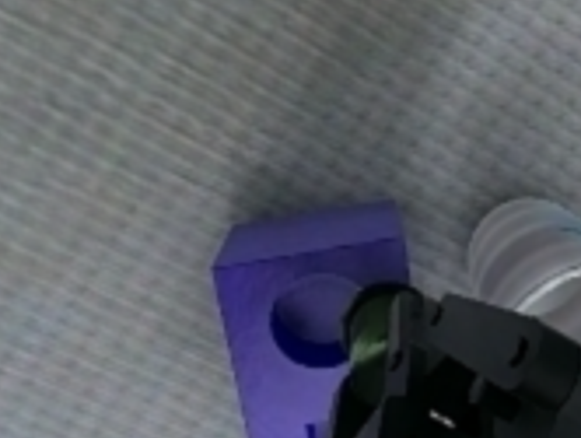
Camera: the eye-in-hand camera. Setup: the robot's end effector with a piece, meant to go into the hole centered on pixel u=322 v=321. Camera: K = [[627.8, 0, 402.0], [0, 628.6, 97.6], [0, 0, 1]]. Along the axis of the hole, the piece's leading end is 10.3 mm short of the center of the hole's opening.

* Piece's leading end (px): (389, 327)
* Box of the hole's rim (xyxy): [269, 273, 374, 369]
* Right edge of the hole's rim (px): (374, 319)
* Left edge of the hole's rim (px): (269, 324)
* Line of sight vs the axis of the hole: 29.8°
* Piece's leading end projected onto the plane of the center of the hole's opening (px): (387, 312)

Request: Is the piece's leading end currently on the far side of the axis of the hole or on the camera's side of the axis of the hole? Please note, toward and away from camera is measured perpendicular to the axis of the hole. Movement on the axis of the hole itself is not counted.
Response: Camera's side

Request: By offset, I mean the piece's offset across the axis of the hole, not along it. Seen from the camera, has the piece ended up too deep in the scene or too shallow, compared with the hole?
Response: Too shallow

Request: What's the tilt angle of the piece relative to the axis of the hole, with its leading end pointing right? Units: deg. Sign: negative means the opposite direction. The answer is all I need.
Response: 4.1

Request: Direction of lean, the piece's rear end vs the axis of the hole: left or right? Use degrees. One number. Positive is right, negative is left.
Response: -4.1

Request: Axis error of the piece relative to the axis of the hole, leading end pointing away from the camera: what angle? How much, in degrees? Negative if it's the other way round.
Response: 1.2
